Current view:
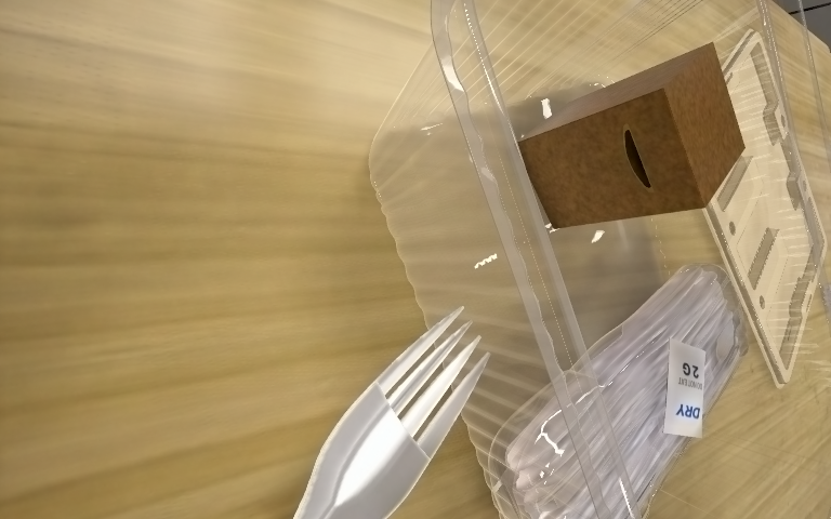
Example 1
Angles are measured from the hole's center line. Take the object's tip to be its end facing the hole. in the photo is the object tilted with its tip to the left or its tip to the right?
left
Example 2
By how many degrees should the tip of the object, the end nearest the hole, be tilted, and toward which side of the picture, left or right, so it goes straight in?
3° to the right
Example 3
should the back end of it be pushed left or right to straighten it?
left
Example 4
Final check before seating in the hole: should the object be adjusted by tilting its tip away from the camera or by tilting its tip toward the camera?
It should be adjusted by tilting its tip 7° toward the camera.
